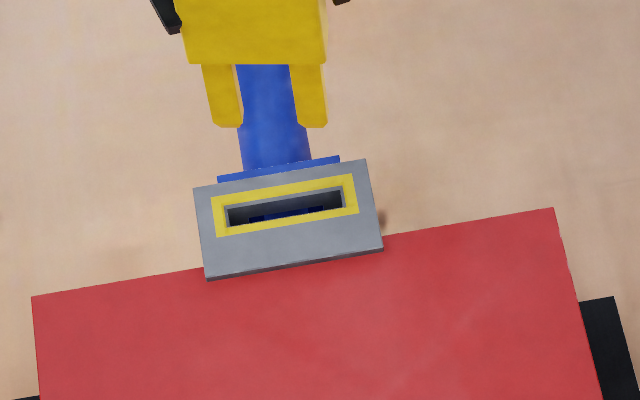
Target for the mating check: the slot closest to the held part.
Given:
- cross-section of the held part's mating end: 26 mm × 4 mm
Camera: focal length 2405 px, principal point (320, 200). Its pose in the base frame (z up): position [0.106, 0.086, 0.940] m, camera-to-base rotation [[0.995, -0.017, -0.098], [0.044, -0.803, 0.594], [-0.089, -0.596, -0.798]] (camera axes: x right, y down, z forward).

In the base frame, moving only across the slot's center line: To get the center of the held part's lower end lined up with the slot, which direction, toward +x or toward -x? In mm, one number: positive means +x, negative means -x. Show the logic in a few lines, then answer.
Move to the right ≈ -0.3 mm, along [0.98, 0.19, 0.00]
Move away from the viewer ≈ -0.3 mm, along [-0.19, 0.98, 0.00]
x: -0.3 × 0.98 + -0.3 × -0.19 = -0.2 mm
=> -0.2

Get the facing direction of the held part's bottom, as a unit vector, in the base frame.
[-0.02, 0.12, -0.99]

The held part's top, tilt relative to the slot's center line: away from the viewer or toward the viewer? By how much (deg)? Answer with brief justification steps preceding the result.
Bottom at (272, 125)
30 mm back along its center line: (259, 52)
If it were straight, that would be at (257, 39)
The difference has a component of 13.1 px toward the viewer
At about 3.51 px/mm, that's 13.1 / 3.51 = 3.7 mm
Its top leans asin(3.7 / 30) = 7° that way, so its bottom points away from the viewer
=> 7 degrees toward

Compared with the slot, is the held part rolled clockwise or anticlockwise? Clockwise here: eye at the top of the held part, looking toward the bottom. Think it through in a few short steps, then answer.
Across its bottom, its midline runs from (218, 125) to (326, 125)
Matched to the slot, that would run from (218, 134) to (325, 115)
So it's rolled about 12° clockwise
=> clockwise

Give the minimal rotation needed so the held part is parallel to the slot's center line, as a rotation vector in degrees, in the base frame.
[-7, -1, 0]

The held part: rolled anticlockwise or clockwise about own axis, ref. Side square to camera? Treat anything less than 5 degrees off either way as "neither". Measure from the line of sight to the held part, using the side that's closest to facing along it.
clockwise

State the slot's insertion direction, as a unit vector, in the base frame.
[0.00, 0.00, -1.00]

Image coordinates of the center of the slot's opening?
(284, 205)

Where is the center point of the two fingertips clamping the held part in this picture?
(259, 15)

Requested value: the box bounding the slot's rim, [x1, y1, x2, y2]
[223, 184, 345, 226]

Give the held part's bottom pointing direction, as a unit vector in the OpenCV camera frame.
[0.07, 0.49, 0.87]

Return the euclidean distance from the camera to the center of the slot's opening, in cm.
56.8 cm

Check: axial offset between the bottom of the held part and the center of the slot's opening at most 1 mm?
no

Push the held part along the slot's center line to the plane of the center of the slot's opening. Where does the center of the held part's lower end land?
(285, 204)

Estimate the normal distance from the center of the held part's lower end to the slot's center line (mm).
0.4
